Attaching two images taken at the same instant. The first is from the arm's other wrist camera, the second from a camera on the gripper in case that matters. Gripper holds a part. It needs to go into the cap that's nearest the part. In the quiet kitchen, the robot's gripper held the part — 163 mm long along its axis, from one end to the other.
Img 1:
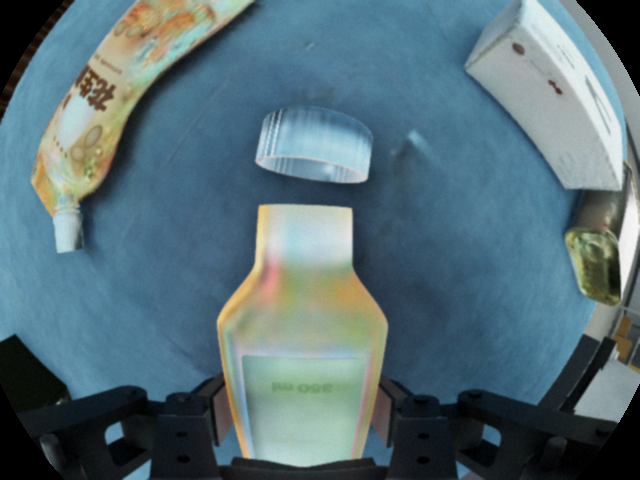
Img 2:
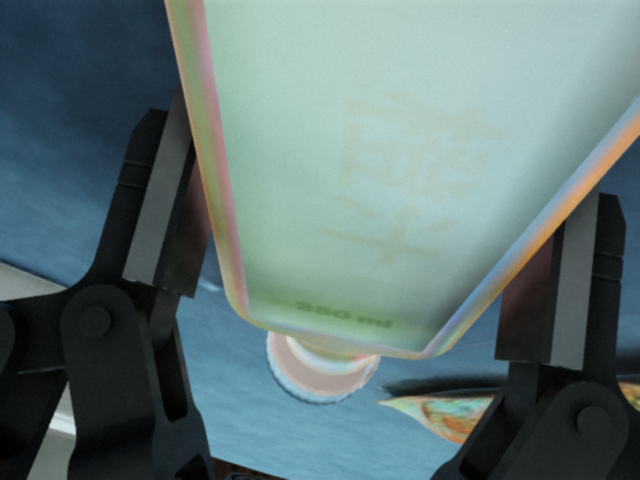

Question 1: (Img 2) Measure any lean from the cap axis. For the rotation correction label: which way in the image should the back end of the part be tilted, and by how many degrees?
Right, 7°
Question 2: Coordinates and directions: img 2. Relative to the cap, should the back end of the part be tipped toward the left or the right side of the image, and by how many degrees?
Toward the right side, 7 degrees
